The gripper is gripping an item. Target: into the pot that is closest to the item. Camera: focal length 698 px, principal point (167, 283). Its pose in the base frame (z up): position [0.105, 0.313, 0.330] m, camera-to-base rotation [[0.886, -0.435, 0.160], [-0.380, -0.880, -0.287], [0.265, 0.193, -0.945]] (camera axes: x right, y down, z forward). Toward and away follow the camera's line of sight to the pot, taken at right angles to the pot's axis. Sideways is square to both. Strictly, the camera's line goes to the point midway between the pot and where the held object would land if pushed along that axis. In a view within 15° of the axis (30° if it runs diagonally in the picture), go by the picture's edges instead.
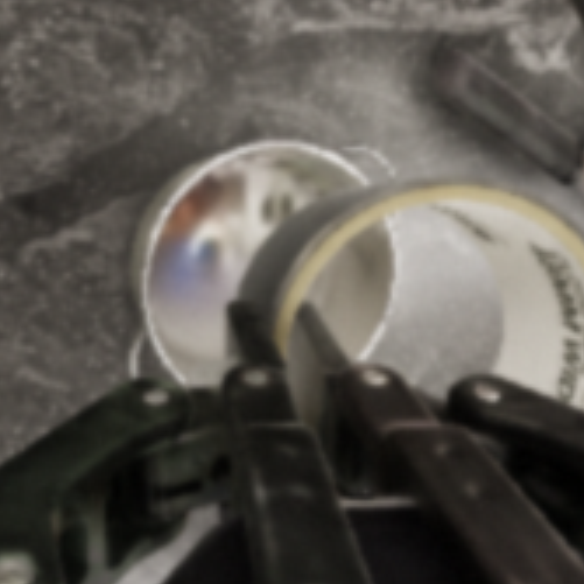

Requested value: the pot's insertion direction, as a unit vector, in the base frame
[0.00, 0.00, -1.00]
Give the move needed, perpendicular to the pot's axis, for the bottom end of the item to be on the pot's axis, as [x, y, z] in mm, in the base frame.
[9.7, -10.2, 0.0]
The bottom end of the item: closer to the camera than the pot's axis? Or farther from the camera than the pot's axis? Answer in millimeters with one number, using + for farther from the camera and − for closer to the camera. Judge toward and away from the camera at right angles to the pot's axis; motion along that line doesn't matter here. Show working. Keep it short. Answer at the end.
Leading end at (376, 331), pot at (276, 282)
Gap along the axis ≈ 101.0 mm
Pushed straight in, it lands at (249, 271)
Its miss has a component of 29.1 px closer to the camera
Scale that way ≈ 2.07 px/mm
Offset = 29.1 / 2.07 = 14.1 mm
Answer: -14.1
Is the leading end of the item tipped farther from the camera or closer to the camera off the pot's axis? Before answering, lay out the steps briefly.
If it were straight, the item would be seen about 36° from end-on
It's seen about 21° from end-on
Its rear end leans 36 - 21 = 15° closer to the camera, so its leading end points farther from the camera
Answer: Farther
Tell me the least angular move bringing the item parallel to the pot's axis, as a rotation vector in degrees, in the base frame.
[10, 10, 0]
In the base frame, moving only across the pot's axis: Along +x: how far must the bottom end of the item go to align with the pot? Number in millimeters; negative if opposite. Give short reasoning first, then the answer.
Move down in the image ≈ -0.7 mm, along [-0.76, -0.65, 0.00]
Move farther from the camera ≈ 14.0 mm, along [0.65, -0.76, 0.00]
x: -0.7 × -0.76 + 14.0 × 0.65 = 9.6 mm
Answer: 9.6
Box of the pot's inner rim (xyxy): [149, 148, 393, 408]
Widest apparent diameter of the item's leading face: 296 px
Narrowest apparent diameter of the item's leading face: 282 px
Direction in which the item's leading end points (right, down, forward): [-0.04, -0.11, 0.99]
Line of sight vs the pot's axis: 27°
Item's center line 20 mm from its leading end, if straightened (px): (417, 351)
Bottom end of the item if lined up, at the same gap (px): (413, 346)
